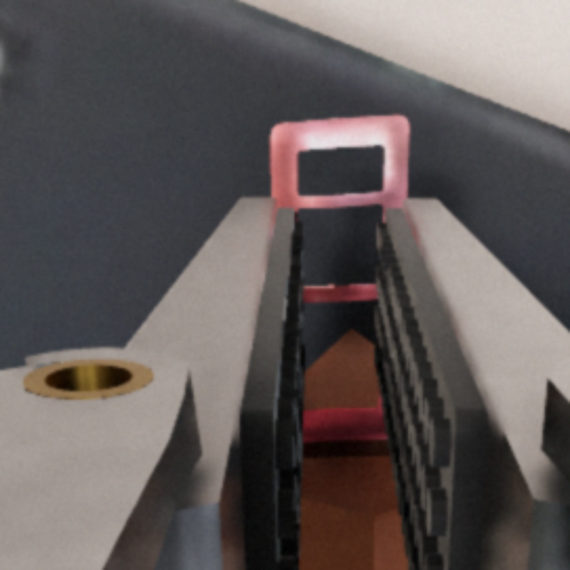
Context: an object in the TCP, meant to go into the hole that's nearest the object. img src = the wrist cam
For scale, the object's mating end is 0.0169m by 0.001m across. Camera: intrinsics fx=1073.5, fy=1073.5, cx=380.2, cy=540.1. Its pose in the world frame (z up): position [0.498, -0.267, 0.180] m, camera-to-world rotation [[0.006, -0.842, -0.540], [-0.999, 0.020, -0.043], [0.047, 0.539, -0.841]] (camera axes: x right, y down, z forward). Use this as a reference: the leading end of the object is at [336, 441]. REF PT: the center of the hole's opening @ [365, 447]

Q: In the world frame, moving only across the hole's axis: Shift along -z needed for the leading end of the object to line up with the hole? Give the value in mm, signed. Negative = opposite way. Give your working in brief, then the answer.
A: Move right ≈ 3.8 mm, along [0.00, -1.00, 0.02]
Move to the far side ≈ 2.2 mm, along [0.00, -0.02, -1.00]
z: 3.8 × 0.02 + 2.2 × -1.0 = -2.1 mm
Final answer: 2.1
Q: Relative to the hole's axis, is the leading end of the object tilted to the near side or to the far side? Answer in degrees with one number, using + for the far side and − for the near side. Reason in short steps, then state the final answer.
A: If it were straight, the object would be seen about 63° from end-on
It's seen about 72° from end-on
Its back end leans 72 - 63 = 9° to the far side, so its leading end points to the near side
Final answer: -9
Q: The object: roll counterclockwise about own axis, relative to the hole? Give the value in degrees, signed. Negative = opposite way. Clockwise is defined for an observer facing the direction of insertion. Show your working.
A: Across its leading end, its midline runs from [274, 443] to [399, 440]
Matched to the hole, that would run from [274, 443] to [398, 440]
So it's rolled about 1° clockwise
Final answer: -1
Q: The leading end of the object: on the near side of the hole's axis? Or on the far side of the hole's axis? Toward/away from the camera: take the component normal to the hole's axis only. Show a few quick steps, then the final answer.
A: Leading end at [336, 441], hole at [365, 447]
Gap along the axis ≈ 2.0 mm
Pushed straight in, it lands at [337, 455]
Its miss has a component of 7.9 px to the near side
Scale that way ≈ 3.56 px/mm
Offset = 7.9 / 3.56 = 2.2 mm
Final answer: Near side
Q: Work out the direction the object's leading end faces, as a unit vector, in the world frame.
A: [-0.99, 0.00, 0.16]
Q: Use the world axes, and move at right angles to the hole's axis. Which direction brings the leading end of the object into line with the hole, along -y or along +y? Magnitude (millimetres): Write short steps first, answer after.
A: Move right ≈ 3.8 mm, along [0.00, -1.00, 0.02]
Move to the far side ≈ 2.2 mm, along [0.00, -0.02, -1.00]
y: 3.8 × -1.0 + 2.2 × -0.02 = -3.8 mm
Final answer: 3.8 mm -y
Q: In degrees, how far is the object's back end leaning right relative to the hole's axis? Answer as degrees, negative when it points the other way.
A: 0
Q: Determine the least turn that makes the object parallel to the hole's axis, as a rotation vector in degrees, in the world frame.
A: [0, -9, 0]
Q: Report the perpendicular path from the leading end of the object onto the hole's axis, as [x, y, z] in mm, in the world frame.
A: [0.0, -3.8, -2.1]
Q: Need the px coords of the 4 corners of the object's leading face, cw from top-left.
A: [274, 441], [398, 439], [399, 441], [274, 444]
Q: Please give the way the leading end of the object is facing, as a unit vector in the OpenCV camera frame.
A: [0.00, 0.92, 0.39]
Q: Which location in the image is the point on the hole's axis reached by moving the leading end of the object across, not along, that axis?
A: [365, 433]
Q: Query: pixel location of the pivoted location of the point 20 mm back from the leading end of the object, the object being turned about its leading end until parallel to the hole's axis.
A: [334, 293]
